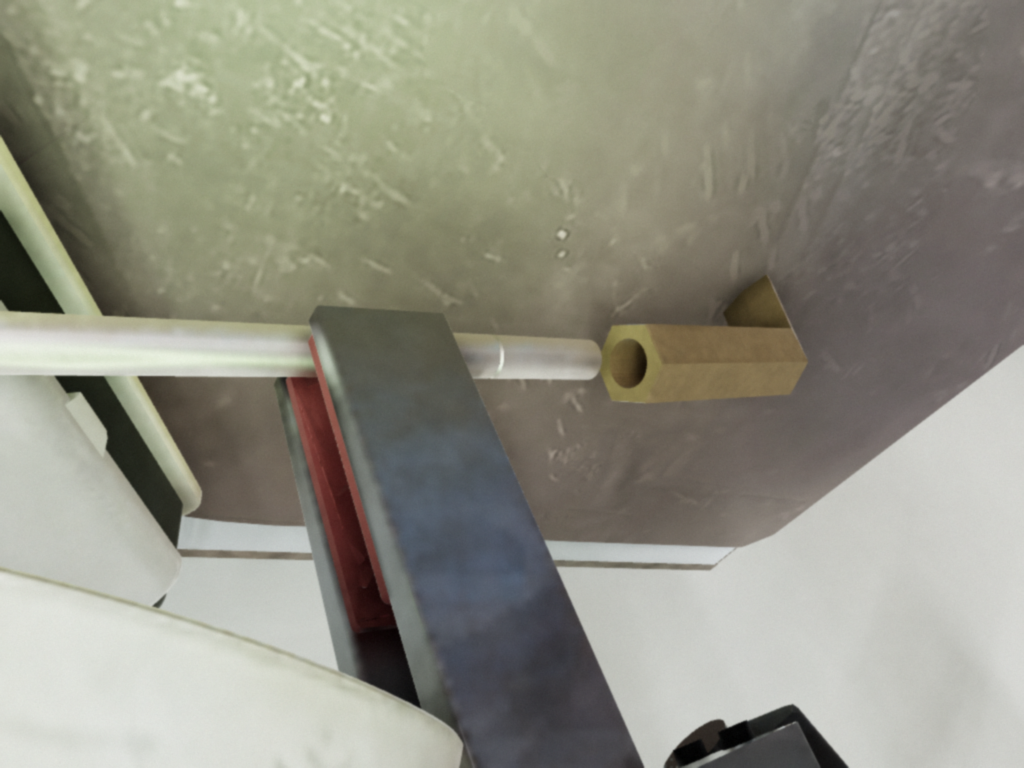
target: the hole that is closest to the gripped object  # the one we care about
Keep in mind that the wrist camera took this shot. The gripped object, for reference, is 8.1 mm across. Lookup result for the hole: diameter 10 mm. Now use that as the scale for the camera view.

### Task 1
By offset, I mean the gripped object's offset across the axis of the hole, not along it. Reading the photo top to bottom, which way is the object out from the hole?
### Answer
Toward the top
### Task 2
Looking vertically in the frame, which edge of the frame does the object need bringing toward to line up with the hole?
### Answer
The bottom edge
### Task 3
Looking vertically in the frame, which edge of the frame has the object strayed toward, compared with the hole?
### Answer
The top edge
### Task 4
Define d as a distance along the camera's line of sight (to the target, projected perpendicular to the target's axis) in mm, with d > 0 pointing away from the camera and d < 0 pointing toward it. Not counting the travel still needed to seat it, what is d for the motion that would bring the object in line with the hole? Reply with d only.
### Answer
-6.2
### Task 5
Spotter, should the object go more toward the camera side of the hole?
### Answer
Yes
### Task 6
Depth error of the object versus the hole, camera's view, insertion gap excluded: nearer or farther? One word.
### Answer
farther
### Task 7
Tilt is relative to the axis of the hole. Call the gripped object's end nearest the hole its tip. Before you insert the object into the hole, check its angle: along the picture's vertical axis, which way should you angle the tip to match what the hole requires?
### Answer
Up
